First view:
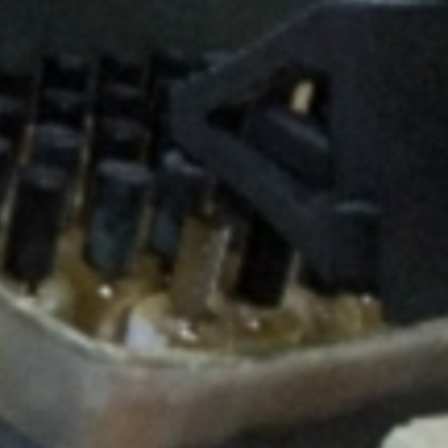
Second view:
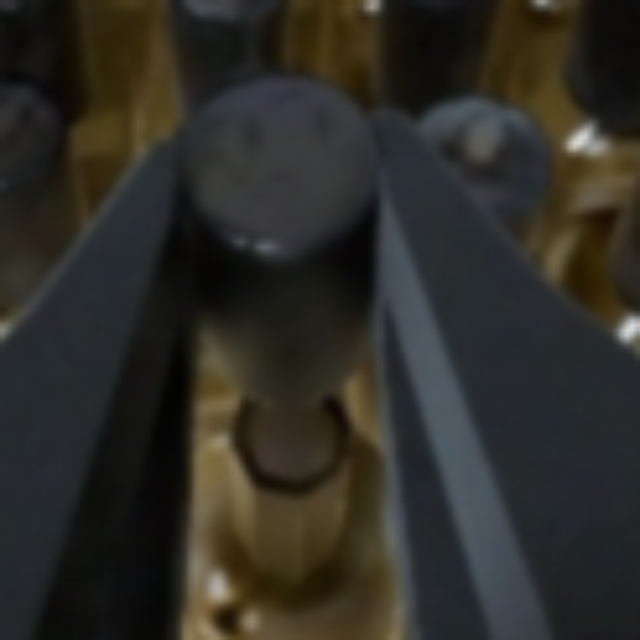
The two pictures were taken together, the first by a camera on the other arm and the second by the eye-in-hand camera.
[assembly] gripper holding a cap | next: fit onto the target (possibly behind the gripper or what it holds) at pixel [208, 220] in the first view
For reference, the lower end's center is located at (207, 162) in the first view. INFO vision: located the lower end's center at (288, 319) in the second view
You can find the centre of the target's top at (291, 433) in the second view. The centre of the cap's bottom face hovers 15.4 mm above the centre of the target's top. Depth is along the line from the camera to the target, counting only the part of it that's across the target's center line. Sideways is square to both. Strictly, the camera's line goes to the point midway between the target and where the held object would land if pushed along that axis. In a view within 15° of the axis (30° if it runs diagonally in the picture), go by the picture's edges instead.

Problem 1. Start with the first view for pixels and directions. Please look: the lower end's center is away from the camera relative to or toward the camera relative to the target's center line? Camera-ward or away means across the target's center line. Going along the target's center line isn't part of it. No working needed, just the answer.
away

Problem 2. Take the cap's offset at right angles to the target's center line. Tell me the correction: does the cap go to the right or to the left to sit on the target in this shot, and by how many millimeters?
To the right, 3.5 millimeters

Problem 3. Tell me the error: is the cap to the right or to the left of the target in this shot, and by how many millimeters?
To the left, 3.5 millimeters
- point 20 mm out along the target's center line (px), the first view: (223, 153)
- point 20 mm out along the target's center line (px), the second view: (293, 345)
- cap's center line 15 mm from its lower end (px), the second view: (284, 244)
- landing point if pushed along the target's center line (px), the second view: (287, 387)
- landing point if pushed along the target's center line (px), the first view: (196, 213)

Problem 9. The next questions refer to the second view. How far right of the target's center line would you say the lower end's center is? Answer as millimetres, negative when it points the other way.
-0.5

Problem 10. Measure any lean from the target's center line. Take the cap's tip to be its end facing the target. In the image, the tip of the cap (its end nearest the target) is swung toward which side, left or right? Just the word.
right

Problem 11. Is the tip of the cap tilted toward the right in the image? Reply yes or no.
yes
